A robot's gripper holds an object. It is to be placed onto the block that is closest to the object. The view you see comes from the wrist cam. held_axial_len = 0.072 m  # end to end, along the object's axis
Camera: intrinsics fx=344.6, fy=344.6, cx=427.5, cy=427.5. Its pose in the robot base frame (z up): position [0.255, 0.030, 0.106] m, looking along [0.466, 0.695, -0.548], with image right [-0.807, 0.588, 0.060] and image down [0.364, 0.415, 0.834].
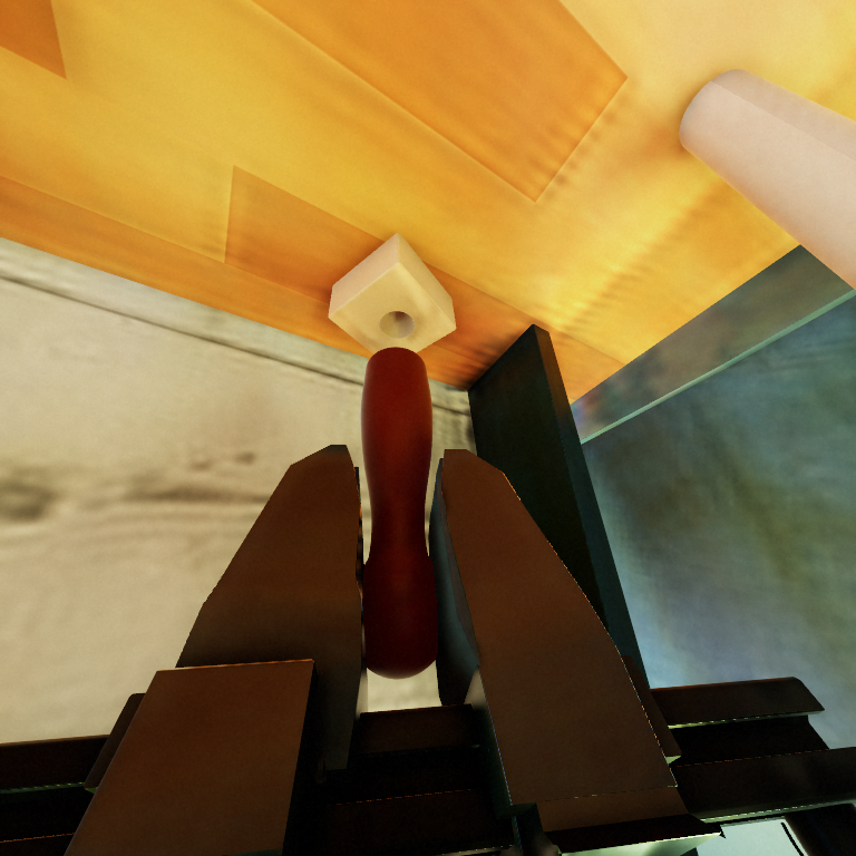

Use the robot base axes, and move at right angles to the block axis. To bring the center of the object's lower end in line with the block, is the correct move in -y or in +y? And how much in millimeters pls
+y, 0.1 mm
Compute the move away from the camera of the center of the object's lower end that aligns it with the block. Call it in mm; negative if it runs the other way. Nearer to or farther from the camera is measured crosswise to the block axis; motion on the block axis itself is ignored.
+0.5
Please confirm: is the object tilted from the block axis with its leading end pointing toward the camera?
no
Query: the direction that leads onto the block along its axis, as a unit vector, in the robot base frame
[0.00, 0.00, -1.00]
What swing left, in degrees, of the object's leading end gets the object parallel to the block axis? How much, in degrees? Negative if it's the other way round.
0
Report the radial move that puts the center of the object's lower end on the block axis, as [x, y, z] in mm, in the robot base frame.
[0.7, 0.1, 0.0]
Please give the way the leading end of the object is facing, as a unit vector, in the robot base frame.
[0.06, 0.08, -0.99]
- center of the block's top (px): (394, 323)
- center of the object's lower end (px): (396, 370)
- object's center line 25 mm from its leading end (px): (397, 439)
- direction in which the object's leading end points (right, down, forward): [-0.07, -0.77, 0.63]
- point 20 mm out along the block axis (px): (394, 370)
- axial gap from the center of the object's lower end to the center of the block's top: 20.5 mm
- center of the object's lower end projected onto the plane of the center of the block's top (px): (395, 322)
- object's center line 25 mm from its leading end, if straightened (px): (397, 445)
